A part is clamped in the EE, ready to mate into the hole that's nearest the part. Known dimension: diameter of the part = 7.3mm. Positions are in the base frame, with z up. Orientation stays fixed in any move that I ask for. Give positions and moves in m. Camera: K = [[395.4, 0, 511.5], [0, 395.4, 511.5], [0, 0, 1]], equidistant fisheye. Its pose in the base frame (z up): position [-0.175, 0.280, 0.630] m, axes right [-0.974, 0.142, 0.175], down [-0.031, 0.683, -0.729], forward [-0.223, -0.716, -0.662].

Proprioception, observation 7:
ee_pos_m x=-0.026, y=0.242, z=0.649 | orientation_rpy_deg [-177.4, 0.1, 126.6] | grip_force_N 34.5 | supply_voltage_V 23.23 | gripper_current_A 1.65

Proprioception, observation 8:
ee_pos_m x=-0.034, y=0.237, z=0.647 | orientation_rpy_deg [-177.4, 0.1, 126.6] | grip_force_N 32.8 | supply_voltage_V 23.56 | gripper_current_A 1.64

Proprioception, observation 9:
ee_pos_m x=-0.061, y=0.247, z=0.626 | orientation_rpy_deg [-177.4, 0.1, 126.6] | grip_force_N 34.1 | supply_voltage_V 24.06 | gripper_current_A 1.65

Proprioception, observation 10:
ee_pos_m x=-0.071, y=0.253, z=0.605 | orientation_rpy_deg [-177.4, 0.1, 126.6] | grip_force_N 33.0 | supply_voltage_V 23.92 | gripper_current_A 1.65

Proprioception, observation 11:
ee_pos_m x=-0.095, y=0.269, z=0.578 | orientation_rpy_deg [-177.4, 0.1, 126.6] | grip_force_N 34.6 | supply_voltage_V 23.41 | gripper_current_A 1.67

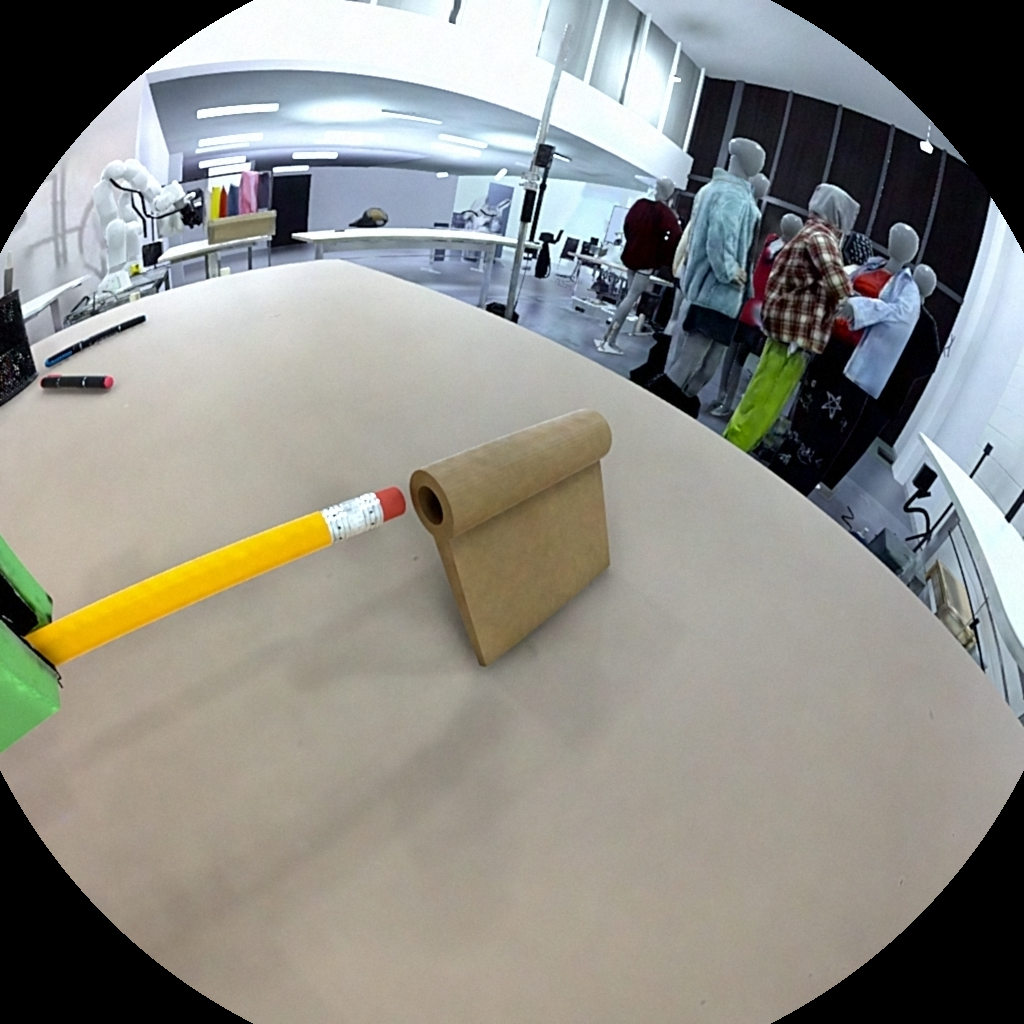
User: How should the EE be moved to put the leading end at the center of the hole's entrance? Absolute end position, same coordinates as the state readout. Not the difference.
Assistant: x=-0.102, y=0.274, z=0.581
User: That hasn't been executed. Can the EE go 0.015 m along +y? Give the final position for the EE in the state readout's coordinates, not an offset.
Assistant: x=-0.095, y=0.284, z=0.578
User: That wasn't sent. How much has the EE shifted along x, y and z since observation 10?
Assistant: x=-0.024, y=0.016, z=-0.027
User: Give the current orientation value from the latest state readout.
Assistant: [-177.4, 0.1, 126.6]
